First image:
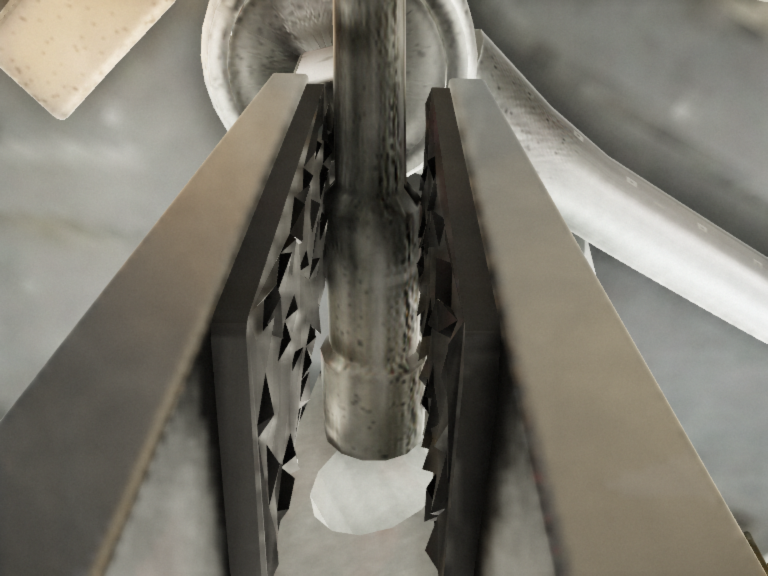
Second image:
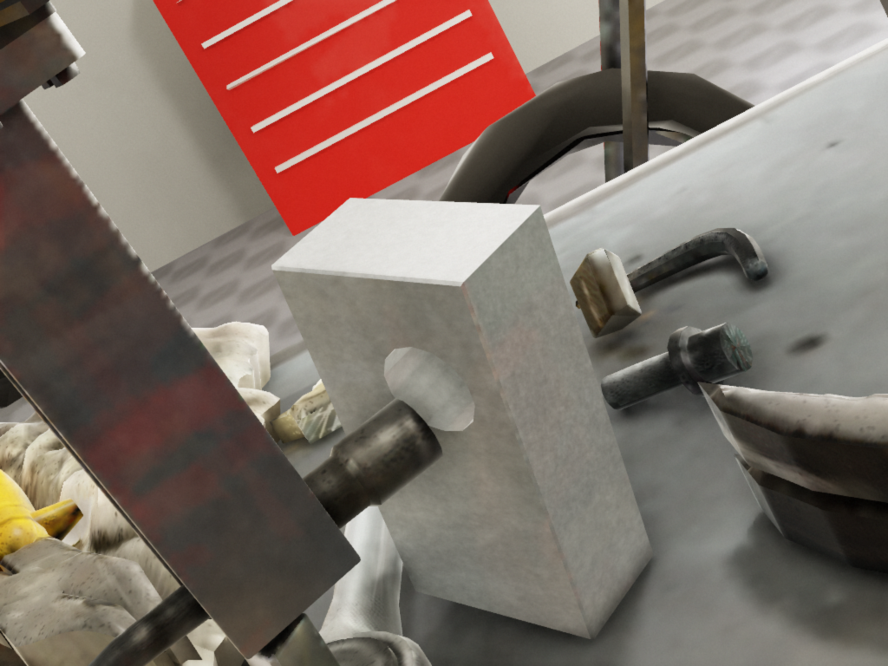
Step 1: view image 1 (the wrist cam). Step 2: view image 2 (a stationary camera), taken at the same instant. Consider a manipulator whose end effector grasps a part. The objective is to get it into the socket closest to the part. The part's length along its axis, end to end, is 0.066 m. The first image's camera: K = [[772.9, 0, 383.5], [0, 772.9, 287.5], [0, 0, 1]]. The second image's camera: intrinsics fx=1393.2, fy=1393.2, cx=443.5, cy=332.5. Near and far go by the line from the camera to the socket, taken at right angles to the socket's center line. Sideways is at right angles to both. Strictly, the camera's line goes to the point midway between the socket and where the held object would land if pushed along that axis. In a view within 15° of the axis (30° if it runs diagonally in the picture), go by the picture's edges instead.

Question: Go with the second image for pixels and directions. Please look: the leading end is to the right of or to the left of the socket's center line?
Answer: right
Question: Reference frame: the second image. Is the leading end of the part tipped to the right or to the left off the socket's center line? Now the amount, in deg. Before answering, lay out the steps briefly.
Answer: Leading end at [417, 428]
50 mm back along its center line: [177, 614]
If it were straight, that would be at [225, 634]
The difference has a component of 49.3 px to the left
At about 6.5 px/mm, that's 49.3 / 6.5 = 7.6 mm
Its tail end leans asin(7.6 / 50) = 9° that way, so its leading end points to the right
Answer: right, 9°
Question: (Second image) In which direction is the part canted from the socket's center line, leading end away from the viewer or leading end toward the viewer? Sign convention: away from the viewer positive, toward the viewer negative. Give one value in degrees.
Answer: -17
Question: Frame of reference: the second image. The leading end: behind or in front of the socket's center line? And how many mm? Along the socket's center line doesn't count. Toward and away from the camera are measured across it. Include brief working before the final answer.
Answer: The second image: leading end at [417, 428], socket at [428, 389]
The first image: leading end at [373, 427], socket at [376, 478]
Let g be the gap along the axis, d the offset away from the second image's camera, and s the offset to the right in the second image
s ≈ 3.1 mm
In the second image it looks 6.0 mm out along the axis: 0.82 g + 0.57 d = 6.0
In the first image it looks 2.8 mm across the axis (right is positive): 0.99 d - 0.11 s = 2.8
Solving: g = 5.1 mm, d = 3.2 mm
Answer: behind, 3.2 mm
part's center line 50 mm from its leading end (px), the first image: [370, 61]
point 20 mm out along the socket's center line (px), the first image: [321, 369]
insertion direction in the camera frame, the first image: [0.33, 0.79, 0.51]
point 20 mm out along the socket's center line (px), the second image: [358, 463]
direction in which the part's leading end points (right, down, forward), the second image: [0.76, -0.57, 0.32]
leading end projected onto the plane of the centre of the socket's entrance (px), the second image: [434, 410]
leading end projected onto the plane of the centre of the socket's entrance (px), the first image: [386, 453]
